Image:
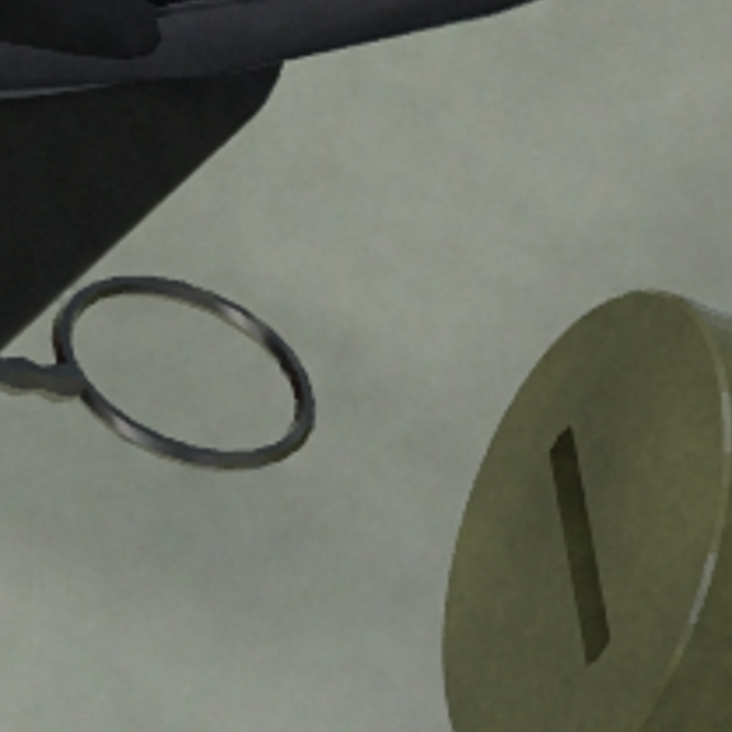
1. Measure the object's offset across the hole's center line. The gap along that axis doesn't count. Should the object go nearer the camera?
No
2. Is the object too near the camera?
Yes
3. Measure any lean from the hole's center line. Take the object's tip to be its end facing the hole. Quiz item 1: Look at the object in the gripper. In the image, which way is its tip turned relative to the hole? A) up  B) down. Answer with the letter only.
A
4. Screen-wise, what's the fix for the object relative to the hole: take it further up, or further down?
Take it further down on the screen.
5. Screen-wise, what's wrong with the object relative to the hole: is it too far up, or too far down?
It's too far up on the screen.
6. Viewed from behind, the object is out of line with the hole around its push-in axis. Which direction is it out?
Counterclockwise
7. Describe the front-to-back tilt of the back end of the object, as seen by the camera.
Leaning away from the camera
